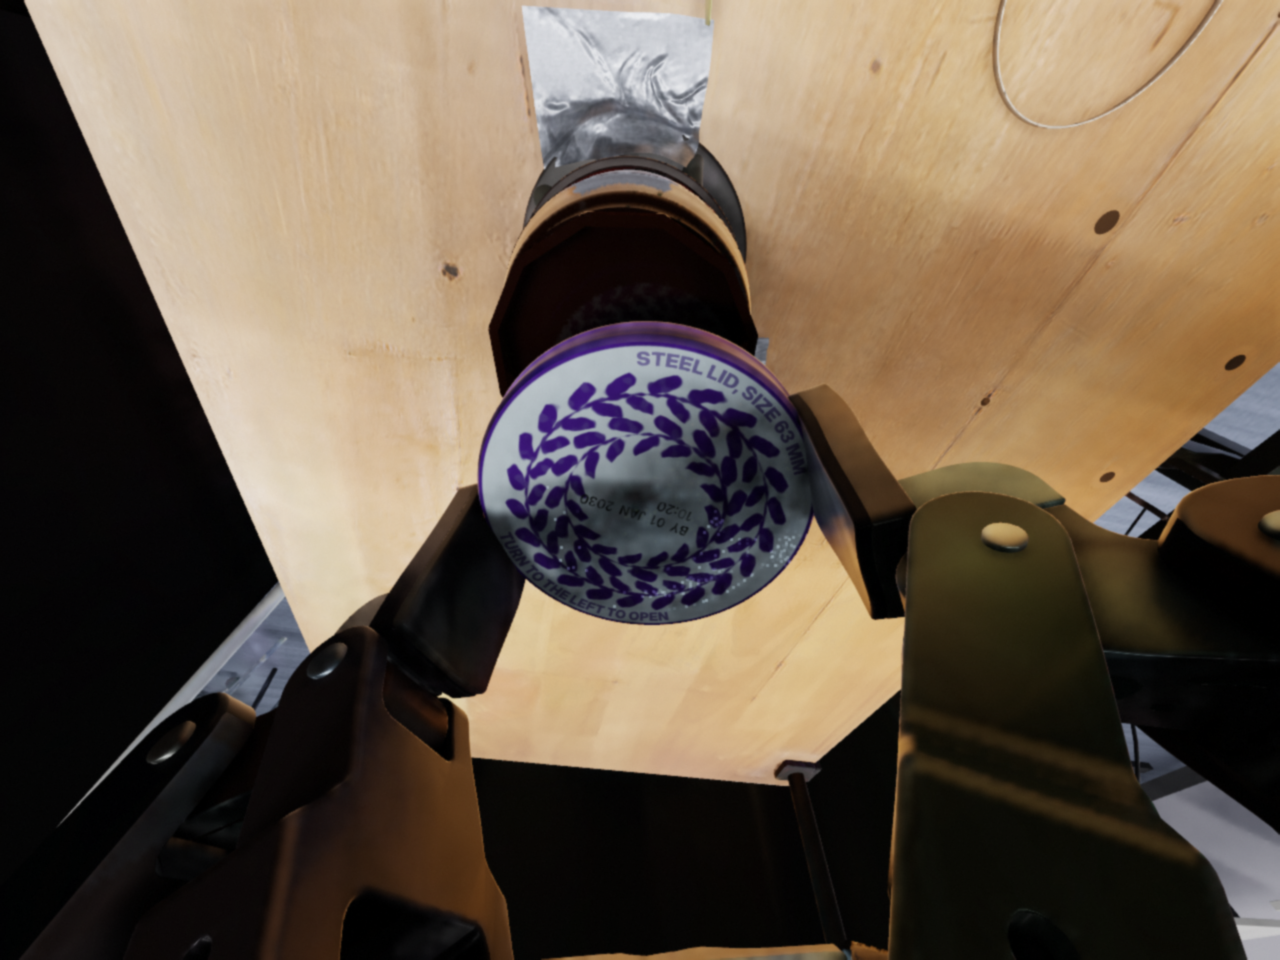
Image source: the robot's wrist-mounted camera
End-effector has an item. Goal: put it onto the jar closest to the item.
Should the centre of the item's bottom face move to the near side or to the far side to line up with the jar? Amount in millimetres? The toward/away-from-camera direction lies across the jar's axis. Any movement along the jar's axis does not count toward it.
17.9 mm to the near side

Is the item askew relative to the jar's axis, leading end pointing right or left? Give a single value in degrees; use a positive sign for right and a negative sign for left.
+3

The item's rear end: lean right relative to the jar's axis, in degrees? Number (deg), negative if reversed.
-3

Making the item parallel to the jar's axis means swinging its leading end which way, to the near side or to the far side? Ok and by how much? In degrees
6 deg to the near side

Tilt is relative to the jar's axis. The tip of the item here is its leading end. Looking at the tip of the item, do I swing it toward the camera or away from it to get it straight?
Toward
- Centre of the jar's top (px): [623, 366]
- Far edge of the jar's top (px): [622, 474]
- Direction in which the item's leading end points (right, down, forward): [0.05, -0.51, 0.86]

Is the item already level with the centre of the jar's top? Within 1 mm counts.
No
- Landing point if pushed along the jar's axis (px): [645, 435]
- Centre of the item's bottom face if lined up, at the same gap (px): [619, 409]
